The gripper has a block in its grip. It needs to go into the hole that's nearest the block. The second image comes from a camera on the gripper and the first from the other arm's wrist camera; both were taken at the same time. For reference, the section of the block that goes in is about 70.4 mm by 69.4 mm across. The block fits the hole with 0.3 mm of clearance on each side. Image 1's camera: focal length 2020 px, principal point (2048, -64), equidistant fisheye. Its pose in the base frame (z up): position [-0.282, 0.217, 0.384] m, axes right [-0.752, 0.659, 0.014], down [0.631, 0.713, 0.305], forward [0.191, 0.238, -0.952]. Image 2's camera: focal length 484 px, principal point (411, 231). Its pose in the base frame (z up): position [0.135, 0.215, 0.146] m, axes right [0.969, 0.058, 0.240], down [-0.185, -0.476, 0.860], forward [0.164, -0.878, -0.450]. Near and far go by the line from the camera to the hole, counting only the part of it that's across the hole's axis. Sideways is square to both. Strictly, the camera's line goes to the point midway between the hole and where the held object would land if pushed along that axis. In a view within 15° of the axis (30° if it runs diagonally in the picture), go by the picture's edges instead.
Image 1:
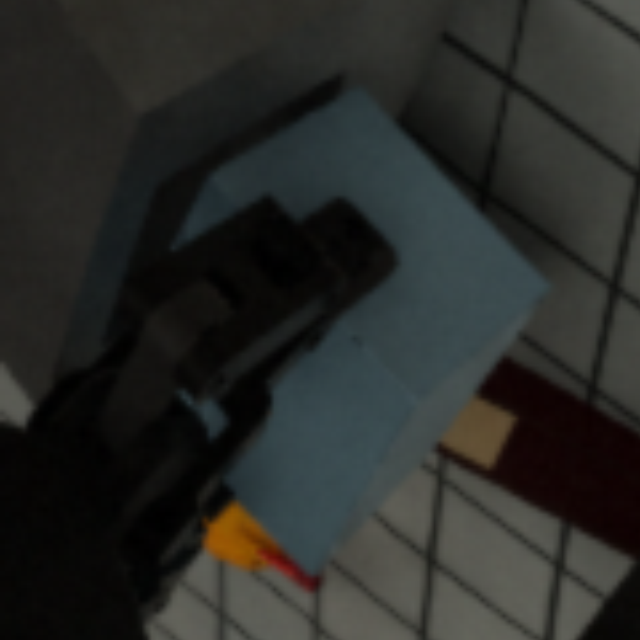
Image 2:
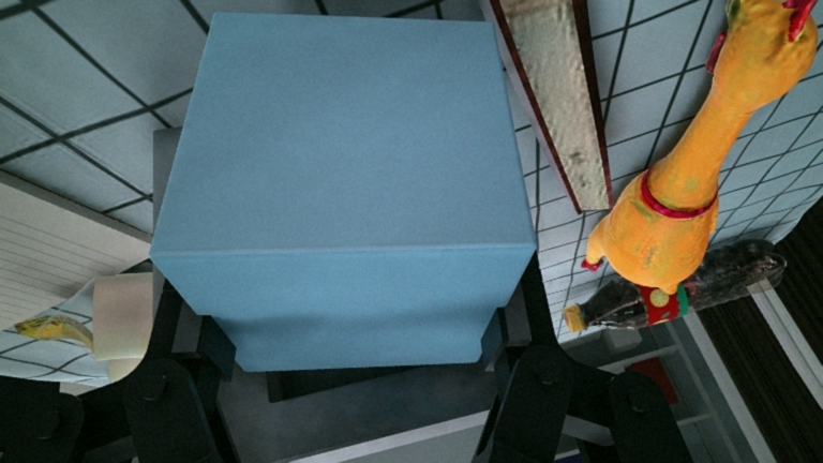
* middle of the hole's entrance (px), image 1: (221, 206)
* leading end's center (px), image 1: (233, 219)
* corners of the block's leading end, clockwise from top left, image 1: (208, 172), (362, 80), (255, 258), (108, 364)
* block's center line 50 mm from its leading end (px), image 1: (369, 368)
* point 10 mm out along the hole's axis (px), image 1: (245, 237)
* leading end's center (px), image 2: (363, 268)
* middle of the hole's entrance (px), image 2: (362, 275)
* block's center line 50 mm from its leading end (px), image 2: (356, 173)
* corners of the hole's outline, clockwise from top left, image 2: (248, 208), (434, 176), (491, 350), (269, 403)
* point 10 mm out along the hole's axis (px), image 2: (361, 263)
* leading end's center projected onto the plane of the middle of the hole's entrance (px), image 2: (363, 272)
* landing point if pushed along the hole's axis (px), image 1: (223, 206)
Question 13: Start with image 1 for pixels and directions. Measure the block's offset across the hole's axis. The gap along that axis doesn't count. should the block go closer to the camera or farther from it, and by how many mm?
closer to the camera, 0.9 mm
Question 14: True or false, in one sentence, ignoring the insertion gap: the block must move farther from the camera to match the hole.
False, it must not move farther from the camera.
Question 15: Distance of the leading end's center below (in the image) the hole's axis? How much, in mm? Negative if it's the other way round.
-0.4
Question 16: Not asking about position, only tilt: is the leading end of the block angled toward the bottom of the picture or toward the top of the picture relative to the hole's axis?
down
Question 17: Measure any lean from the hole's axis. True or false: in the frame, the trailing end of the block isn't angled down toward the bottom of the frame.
True
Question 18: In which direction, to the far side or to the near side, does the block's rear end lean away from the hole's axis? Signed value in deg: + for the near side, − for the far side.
-3
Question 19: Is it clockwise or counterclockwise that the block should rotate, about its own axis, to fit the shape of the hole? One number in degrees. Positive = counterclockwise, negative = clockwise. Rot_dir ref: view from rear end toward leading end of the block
11
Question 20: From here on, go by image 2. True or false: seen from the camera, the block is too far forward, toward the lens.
False
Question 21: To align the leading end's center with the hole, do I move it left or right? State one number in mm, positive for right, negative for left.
-0.4
